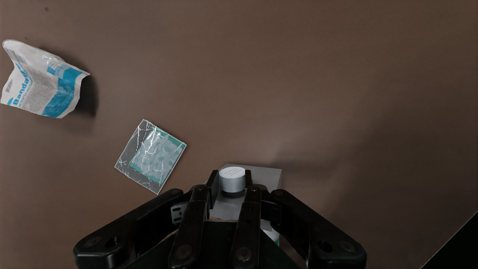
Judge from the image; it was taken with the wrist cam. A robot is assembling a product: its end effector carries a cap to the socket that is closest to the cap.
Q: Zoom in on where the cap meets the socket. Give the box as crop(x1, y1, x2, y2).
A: crop(180, 140, 280, 240)
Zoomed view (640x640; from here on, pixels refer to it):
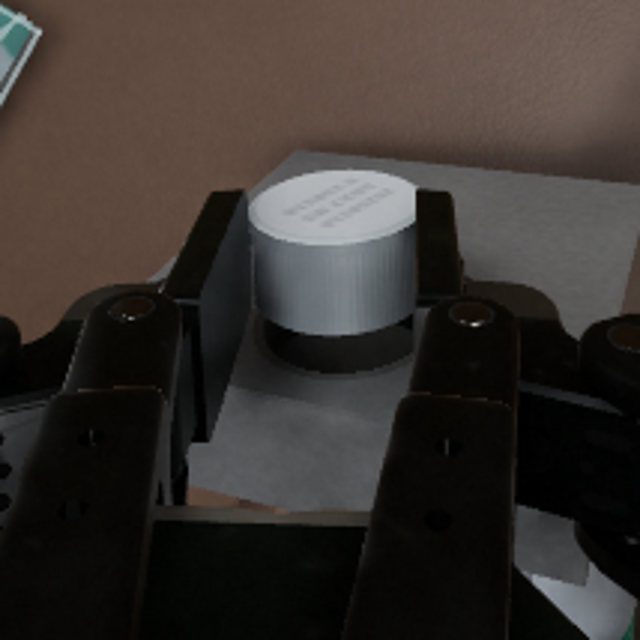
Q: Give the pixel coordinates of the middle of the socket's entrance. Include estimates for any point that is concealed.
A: (348, 320)
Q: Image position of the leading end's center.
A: (342, 287)
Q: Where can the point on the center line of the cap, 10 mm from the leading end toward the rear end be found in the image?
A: (339, 233)
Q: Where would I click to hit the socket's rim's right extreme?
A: (433, 312)
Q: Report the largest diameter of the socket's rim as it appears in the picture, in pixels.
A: 171
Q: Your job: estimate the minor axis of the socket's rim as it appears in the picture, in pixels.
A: 96
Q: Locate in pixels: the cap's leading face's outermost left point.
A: (255, 294)
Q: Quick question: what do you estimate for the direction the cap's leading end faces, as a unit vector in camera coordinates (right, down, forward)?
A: [0.04, 0.99, 0.16]
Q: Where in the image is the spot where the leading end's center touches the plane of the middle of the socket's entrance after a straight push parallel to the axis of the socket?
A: (346, 340)
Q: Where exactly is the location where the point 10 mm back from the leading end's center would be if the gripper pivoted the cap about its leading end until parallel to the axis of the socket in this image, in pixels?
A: (338, 234)
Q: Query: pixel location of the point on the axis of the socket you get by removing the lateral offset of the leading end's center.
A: (344, 268)
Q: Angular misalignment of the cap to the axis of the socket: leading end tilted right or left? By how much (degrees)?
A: 1° left
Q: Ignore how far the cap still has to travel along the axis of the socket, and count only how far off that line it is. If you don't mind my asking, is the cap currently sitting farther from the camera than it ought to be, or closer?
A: closer
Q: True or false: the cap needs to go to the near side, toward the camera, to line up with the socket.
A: False
